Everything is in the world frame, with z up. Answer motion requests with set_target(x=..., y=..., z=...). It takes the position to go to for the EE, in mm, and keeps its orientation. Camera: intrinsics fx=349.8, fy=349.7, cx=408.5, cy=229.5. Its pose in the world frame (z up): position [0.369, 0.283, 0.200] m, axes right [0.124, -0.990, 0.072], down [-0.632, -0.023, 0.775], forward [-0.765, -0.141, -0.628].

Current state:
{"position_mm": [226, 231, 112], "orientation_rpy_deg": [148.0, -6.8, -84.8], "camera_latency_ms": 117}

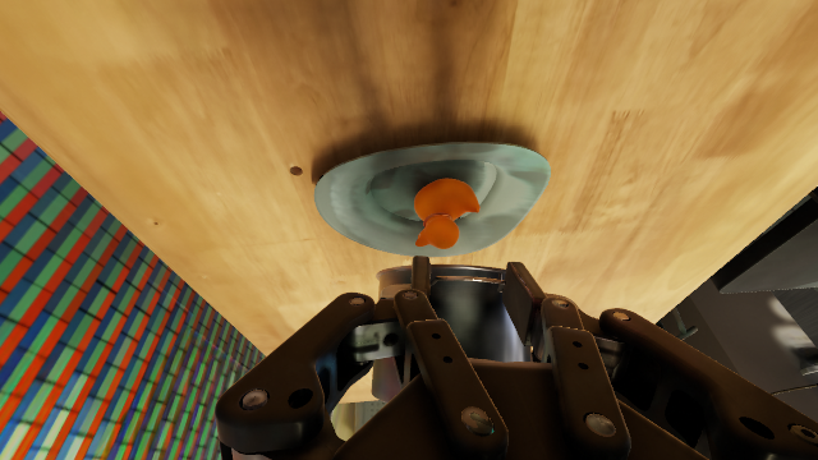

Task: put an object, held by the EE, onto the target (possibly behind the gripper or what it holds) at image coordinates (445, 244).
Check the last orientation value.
[148.0, -6.8, -84.8]
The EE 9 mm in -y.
set_target(x=226, y=222, z=112)
